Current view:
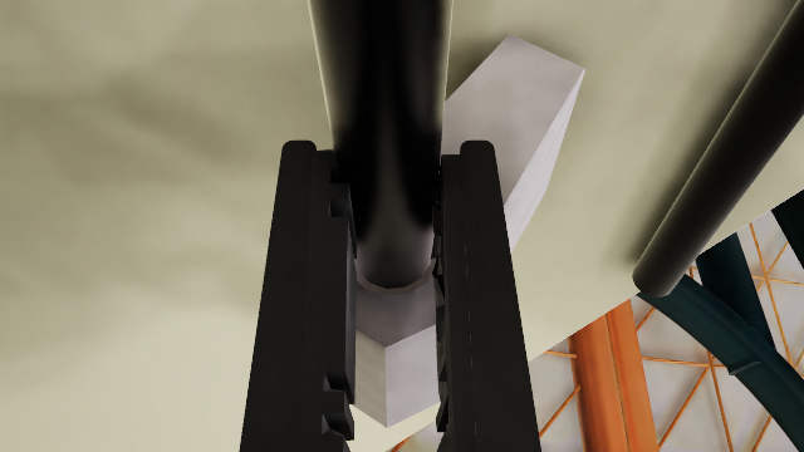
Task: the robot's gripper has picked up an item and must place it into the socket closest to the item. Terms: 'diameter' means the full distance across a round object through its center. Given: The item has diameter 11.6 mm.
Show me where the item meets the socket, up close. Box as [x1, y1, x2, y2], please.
[270, 30, 630, 390]
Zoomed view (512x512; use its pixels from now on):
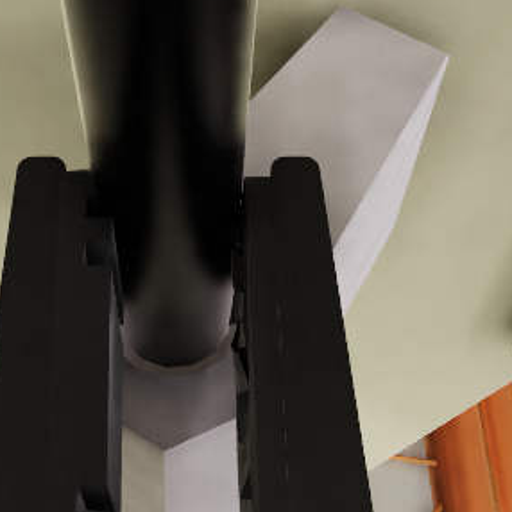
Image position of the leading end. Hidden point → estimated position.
[174, 313]
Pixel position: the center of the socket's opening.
[174, 316]
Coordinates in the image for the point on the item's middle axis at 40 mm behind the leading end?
[163, 74]
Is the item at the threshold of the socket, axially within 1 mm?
yes
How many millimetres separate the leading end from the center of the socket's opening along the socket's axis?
0.9 mm
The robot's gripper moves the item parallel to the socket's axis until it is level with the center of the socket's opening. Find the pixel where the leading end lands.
[174, 318]
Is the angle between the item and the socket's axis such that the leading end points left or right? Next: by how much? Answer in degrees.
right, 1 degree
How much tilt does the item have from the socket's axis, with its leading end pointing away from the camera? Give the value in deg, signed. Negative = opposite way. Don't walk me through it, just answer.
6
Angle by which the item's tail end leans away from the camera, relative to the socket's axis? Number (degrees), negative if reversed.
-6
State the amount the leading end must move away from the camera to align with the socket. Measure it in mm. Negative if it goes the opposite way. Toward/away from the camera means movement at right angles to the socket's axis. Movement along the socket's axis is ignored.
0.1
